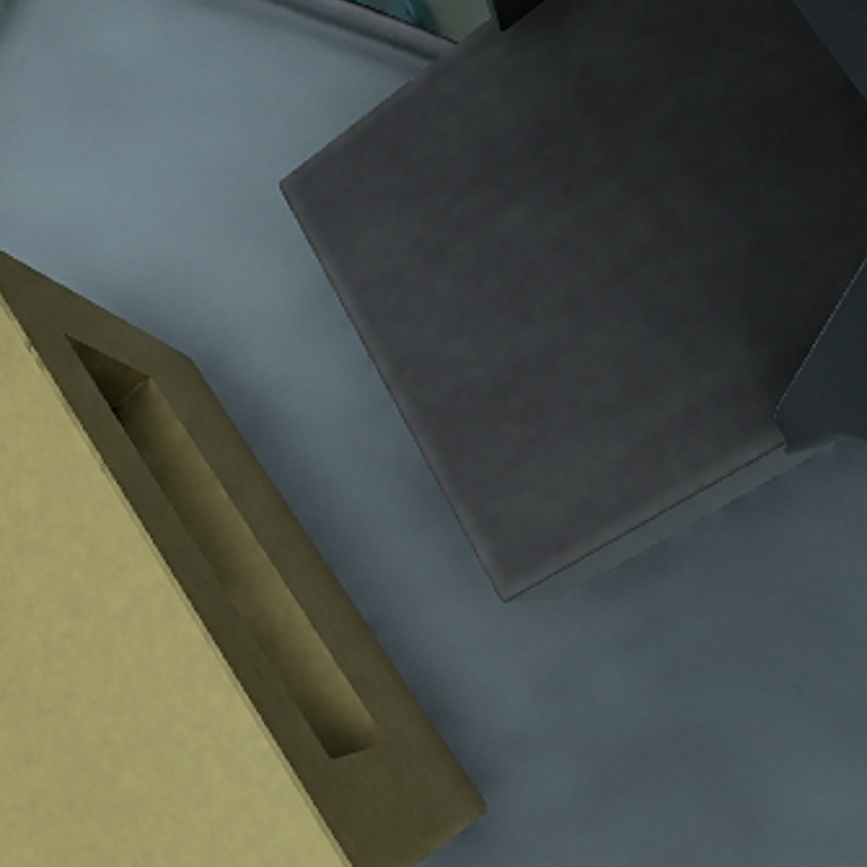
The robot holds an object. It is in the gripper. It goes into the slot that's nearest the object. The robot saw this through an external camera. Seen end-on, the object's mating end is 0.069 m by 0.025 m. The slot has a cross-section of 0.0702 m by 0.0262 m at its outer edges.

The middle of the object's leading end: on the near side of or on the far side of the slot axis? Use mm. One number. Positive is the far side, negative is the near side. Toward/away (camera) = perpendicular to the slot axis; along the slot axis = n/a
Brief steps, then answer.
Leading end at (414, 395), slot at (228, 541)
Gap along the axis ≈ 33.3 mm
Pushed straight in, it lands at (240, 530)
Its miss has a component of 16.3 px to the far side
Scale that way ≈ 1.84 px/mm
Offset = 16.3 / 1.84 = 8.9 mm
Answer: 8.9
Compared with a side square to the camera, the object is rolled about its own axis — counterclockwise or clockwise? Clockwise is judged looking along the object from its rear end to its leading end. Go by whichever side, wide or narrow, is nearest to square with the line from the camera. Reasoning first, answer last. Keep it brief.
Across its leading end, its midline runs from (313, 209) to (527, 603)
Square to the camera, that would run from (283, 195) to (542, 590)
So it's rolled about 20° clockwise
Answer: Clockwise
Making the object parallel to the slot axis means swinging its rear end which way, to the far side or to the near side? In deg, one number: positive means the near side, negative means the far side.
-9
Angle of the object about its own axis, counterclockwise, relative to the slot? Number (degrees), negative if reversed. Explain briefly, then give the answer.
Across its leading end, its midline runs from (313, 209) to (527, 603)
Matched to the slot, that would run from (311, 207) to (529, 603)
So it's rolled about 1° clockwise
Answer: -1
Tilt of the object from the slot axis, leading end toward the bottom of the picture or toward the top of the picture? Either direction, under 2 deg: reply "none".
Up
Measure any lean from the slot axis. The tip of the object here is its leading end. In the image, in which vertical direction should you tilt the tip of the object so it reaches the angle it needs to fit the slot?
Down
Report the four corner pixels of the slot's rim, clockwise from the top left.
(63, 333), (151, 376), (388, 743), (330, 760)
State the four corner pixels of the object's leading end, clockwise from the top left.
(274, 182), (347, 232), (550, 602), (501, 604)
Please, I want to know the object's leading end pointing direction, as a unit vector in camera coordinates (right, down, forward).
[-0.80, 0.51, 0.33]
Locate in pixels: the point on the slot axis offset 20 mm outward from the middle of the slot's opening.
(337, 457)
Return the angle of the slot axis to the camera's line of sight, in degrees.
74
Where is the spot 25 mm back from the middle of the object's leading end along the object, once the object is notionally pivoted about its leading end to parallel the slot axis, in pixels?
(554, 287)
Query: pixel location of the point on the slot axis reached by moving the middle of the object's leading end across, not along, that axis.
(412, 400)
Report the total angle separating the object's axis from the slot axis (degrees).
10
